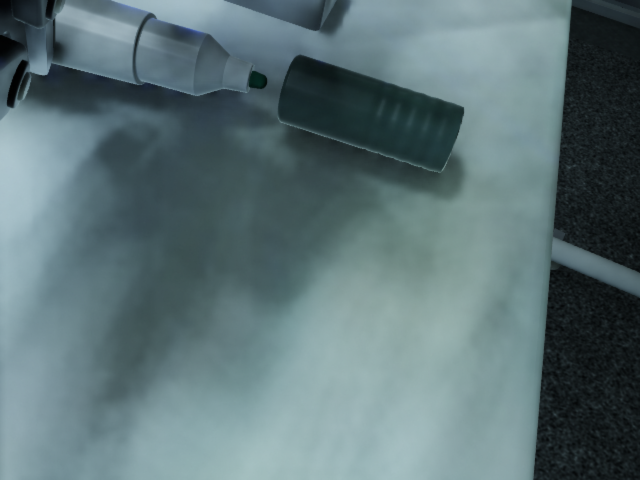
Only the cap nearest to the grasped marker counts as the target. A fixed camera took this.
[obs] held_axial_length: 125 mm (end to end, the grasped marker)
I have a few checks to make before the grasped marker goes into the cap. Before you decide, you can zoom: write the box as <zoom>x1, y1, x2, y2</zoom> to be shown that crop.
<zoom>150, 30, 330, 210</zoom>
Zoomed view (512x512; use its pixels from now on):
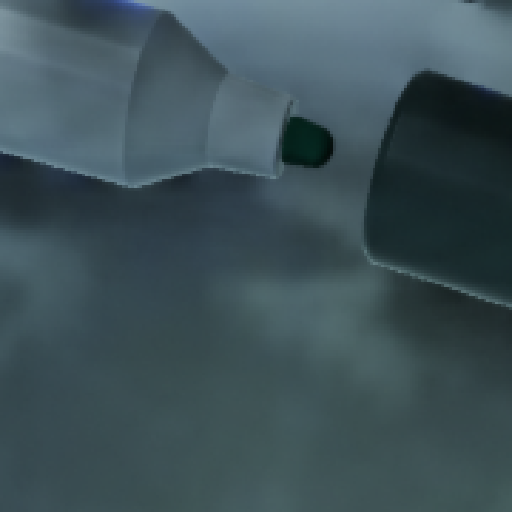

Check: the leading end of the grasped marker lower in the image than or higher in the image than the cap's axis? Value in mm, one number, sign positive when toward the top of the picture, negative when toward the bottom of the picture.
-0.4

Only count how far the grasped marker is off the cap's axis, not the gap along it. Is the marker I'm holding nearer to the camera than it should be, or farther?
It's nearer than it should be.

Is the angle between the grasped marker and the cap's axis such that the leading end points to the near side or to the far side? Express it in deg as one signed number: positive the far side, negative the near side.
7

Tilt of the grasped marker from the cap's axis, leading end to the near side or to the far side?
far side
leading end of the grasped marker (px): (332, 151)
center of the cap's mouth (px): (395, 166)
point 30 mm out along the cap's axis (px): (76, 63)
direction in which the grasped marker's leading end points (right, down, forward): [0.97, 0.26, 0.04]
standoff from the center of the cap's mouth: 5.2 mm
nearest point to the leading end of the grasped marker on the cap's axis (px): (339, 148)
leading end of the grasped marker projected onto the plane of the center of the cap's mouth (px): (389, 169)
